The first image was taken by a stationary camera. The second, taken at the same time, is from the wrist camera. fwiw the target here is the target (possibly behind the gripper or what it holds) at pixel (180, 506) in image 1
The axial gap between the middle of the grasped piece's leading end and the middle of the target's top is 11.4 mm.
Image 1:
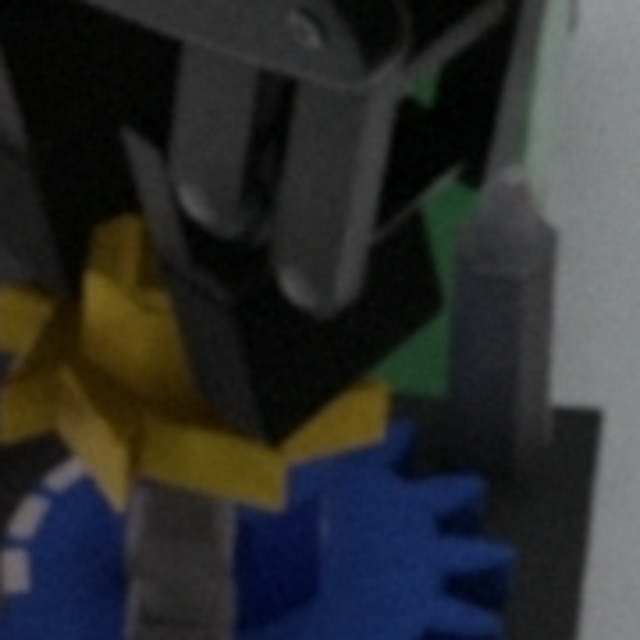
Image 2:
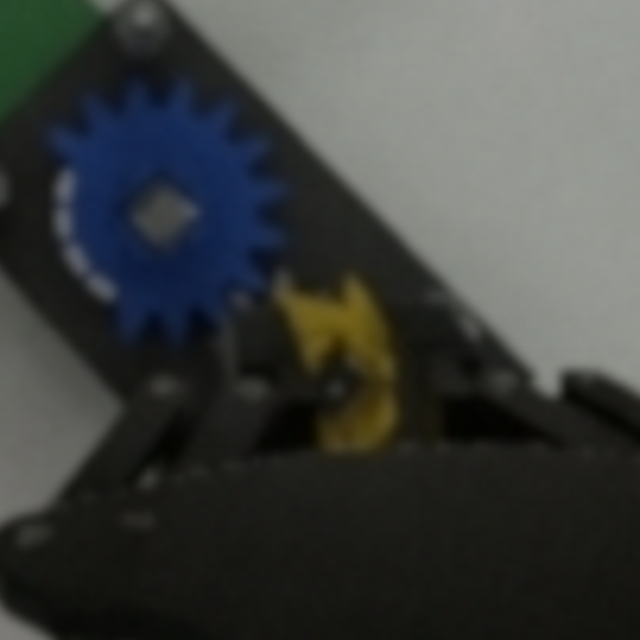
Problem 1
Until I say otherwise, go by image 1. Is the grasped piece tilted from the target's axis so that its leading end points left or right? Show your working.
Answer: Leading end at (186, 394)
10 mm back along its center line: (193, 291)
If it were straight, that would be at (187, 294)
The difference has a component of 5.8 px right
At about 13.23 px/mm, that's 5.8 / 13.23 = 0.4 mm
Its rear end leans asin(0.4 / 10) = 2° that way, so its leading end points left
Final answer: Left
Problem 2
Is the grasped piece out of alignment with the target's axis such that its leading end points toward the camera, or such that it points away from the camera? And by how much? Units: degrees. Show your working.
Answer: If it were straight, the grasped piece would be seen about 49° from end-on
It's seen about 52° from end-on
Its rear end leans 52 - 49 = 3° away from the camera, so its leading end points toward the camera
Final answer: 3 degrees toward
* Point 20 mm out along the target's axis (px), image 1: (182, 309)
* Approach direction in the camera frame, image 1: [-0.08, 0.79, 0.60]
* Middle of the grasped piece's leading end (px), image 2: (327, 381)
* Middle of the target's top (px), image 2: (314, 372)
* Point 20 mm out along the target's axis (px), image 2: (335, 393)
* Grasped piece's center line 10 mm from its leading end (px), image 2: (337, 387)
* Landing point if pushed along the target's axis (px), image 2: (315, 369)
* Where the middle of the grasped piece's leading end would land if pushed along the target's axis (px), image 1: (185, 505)
